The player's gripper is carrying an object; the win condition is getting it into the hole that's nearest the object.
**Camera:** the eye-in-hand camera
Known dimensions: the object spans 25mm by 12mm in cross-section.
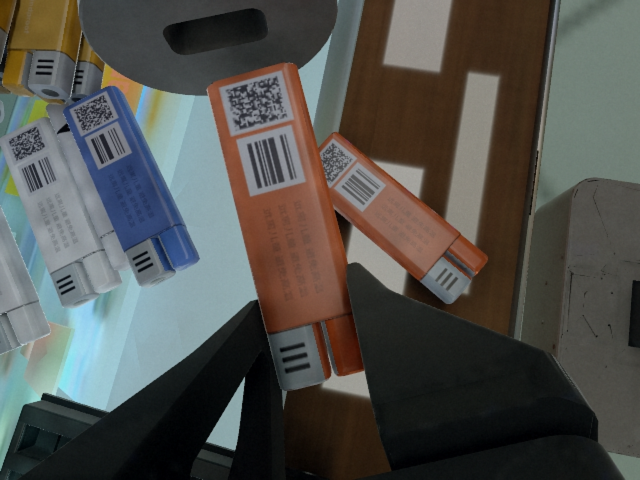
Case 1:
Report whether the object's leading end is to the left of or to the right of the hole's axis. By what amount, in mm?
7.2 mm right

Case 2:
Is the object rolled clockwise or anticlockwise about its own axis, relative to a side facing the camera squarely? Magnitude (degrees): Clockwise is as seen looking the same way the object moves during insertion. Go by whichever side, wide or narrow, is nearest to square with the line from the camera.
6 degrees anticlockwise

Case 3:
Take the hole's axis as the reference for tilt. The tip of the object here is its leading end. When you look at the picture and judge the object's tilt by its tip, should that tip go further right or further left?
The tip should go further right.

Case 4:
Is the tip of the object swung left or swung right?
It's swung left.

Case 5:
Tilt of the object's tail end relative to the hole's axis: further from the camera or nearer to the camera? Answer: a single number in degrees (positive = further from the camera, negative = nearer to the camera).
+6

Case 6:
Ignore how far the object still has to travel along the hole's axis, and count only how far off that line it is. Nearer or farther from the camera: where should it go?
nearer

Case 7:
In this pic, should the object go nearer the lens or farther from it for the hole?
Nearer

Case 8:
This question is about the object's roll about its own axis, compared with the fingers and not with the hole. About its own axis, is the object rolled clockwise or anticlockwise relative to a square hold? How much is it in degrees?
4 degrees clockwise
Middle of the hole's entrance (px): (217, 32)
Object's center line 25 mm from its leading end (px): (275, 167)
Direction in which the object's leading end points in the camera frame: [-0.25, -0.97, 0.07]
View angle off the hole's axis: 54 degrees
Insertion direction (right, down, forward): [-0.19, -0.96, 0.19]

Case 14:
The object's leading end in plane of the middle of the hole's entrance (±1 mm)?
No
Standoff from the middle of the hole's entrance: 10.2 mm
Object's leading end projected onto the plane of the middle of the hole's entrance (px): (247, 47)
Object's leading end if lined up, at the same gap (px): (223, 68)
